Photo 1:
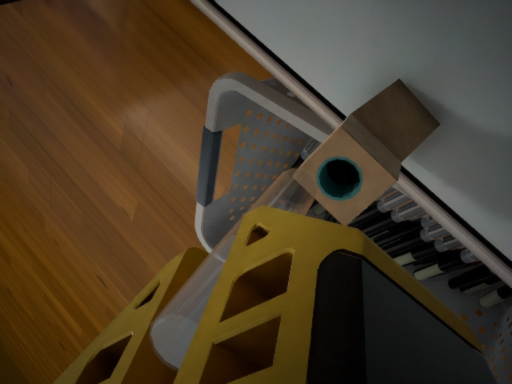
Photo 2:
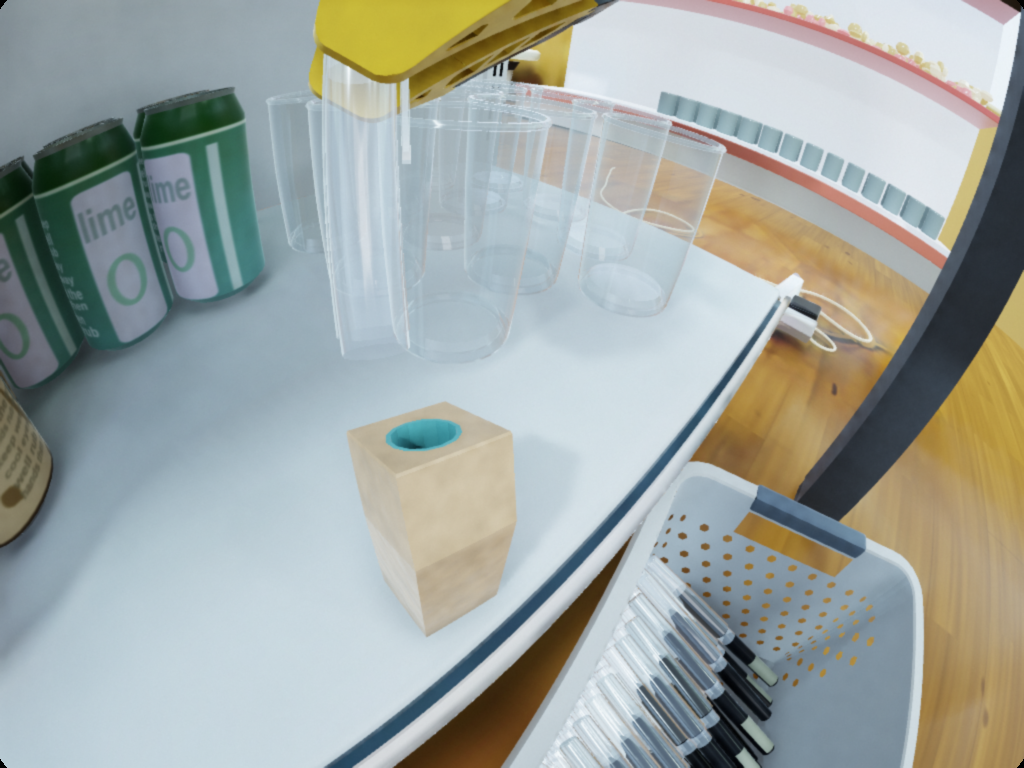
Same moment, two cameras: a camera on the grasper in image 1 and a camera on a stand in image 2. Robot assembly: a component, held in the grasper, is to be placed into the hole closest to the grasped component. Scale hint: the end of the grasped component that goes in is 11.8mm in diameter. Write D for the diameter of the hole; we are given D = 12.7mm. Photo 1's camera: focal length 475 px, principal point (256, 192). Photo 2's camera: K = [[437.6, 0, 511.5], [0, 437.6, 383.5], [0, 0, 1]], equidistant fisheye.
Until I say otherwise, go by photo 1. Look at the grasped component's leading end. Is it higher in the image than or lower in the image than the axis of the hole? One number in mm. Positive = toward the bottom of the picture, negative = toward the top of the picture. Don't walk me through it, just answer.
-2.8

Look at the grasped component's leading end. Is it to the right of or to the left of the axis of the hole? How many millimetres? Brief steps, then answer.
Leading end at (298, 185), hole at (339, 178)
Gap along the axis ≈ 18.0 mm
Pushed straight in, it lands at (312, 167)
Its miss has a component of 27.8 px left
Scale that way ≈ 3.19 px/mm
Offset = 27.8 / 3.19 = 8.7 mm
Answer: left, 8.7 mm

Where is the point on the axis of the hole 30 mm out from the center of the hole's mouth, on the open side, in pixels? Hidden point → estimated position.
(319, 214)

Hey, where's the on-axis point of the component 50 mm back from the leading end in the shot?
(234, 270)

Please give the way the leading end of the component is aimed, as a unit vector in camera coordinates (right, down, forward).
[0.32, -0.33, 0.89]

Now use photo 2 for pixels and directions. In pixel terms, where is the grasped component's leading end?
(375, 351)

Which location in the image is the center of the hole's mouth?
(423, 433)

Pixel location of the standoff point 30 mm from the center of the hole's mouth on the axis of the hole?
(406, 269)

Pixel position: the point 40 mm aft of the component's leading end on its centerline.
(359, 100)

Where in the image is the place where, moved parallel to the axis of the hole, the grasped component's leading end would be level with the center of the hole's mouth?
(391, 454)

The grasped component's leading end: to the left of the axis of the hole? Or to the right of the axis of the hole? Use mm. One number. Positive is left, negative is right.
6.3
